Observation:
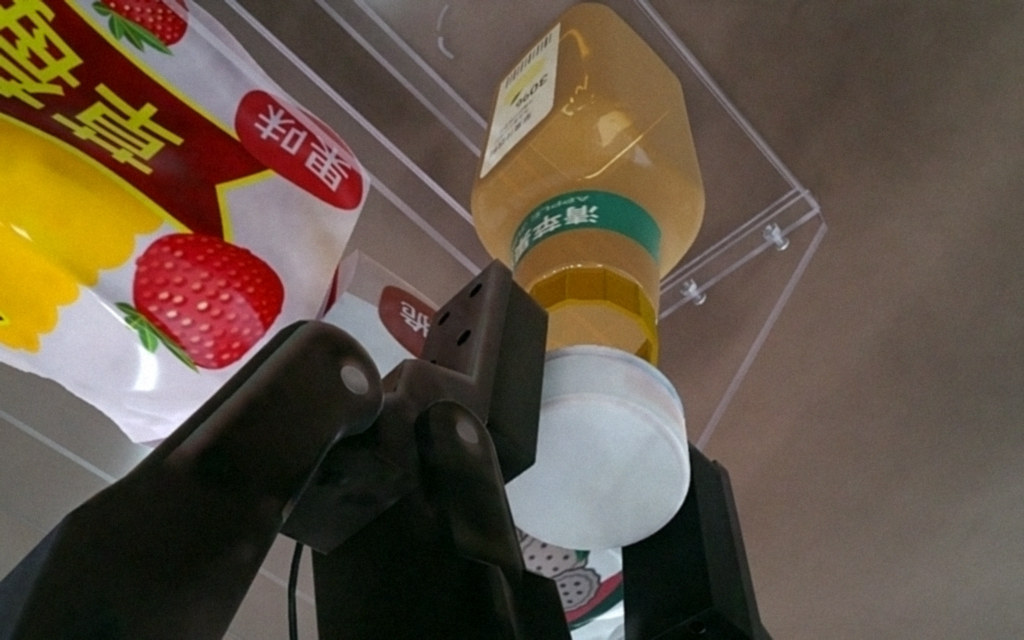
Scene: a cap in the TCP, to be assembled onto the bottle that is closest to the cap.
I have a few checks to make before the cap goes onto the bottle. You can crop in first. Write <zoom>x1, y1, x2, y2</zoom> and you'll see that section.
<zoom>370, 220, 740, 590</zoom>
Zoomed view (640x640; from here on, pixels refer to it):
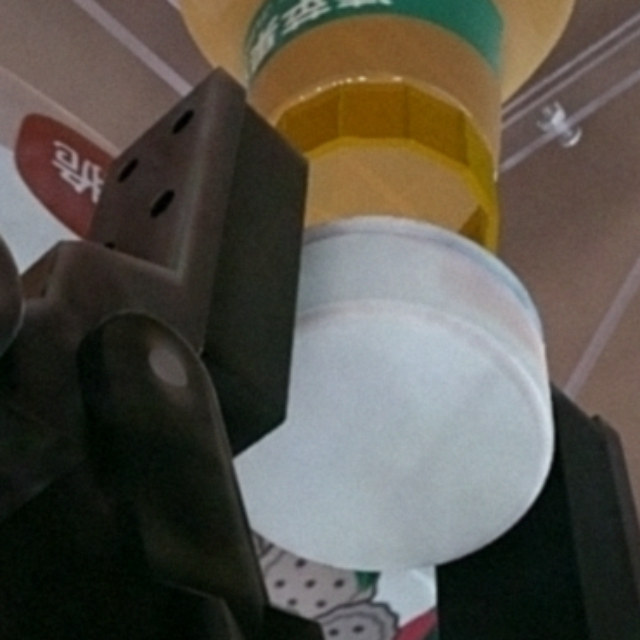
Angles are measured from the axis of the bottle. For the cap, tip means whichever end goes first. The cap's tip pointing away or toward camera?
away
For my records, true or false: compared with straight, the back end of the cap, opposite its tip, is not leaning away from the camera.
True
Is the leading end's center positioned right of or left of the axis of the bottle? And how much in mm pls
Right, 0.5 mm
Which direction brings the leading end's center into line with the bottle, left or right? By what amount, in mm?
Left, 0.5 mm
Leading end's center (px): (375, 353)
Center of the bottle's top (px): (372, 238)
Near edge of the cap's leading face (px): (376, 213)
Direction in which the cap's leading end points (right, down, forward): [0.09, -0.51, 0.85]
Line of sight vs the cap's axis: 38.1°
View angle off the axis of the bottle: 39.1°
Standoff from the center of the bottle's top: 21.8 mm
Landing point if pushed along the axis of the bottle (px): (376, 237)
